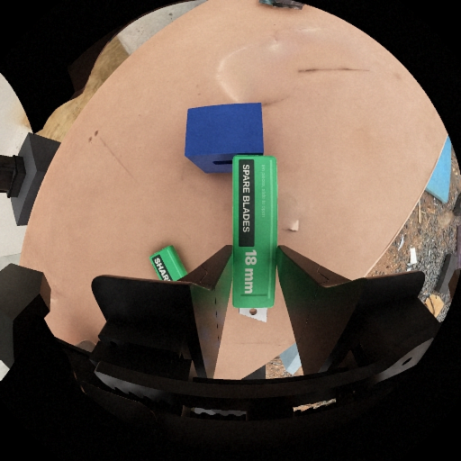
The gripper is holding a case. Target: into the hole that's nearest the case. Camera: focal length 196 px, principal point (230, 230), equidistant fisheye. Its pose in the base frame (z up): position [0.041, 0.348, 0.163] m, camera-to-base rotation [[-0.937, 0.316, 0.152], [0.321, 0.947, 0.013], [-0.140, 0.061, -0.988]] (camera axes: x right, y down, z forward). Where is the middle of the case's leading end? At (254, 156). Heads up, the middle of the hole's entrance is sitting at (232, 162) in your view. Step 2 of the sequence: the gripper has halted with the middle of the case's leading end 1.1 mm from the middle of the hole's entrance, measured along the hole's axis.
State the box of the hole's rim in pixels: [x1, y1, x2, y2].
[212, 160, 252, 164]
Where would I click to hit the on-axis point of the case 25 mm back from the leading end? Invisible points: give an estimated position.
(255, 197)
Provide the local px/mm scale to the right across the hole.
1.5
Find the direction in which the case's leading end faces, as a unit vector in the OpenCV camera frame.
[0.00, -1.00, -0.05]
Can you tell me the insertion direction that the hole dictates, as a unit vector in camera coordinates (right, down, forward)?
[0.00, -1.00, -0.06]
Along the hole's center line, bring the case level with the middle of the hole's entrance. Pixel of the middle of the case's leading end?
(254, 154)
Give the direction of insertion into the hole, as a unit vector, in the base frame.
[-0.33, -0.95, 0.00]
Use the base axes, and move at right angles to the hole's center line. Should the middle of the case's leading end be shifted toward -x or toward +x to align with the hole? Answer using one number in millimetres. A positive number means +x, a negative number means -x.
+14.5
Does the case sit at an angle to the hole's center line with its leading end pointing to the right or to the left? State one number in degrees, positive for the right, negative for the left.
0
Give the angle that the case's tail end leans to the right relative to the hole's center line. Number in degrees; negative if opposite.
0
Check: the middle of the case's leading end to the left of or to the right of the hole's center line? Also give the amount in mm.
14.2 mm right
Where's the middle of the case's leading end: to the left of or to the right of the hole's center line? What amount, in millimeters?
14.2 mm right
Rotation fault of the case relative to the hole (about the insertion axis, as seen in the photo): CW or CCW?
CW
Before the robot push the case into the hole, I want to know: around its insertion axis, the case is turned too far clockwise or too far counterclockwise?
Too far clockwise
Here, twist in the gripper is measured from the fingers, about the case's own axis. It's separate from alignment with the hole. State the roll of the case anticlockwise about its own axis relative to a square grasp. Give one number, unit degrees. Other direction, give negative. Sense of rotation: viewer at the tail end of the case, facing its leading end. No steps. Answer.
0
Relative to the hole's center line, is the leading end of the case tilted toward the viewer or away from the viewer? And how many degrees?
0°
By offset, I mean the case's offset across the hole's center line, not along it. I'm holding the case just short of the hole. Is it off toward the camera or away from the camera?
It's off toward the camera.
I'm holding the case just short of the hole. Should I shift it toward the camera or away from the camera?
I should shift it away from the camera.
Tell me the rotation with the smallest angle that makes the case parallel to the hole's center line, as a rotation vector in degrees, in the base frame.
[0, 0, 0]
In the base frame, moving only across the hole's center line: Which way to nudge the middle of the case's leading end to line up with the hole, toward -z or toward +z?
-z
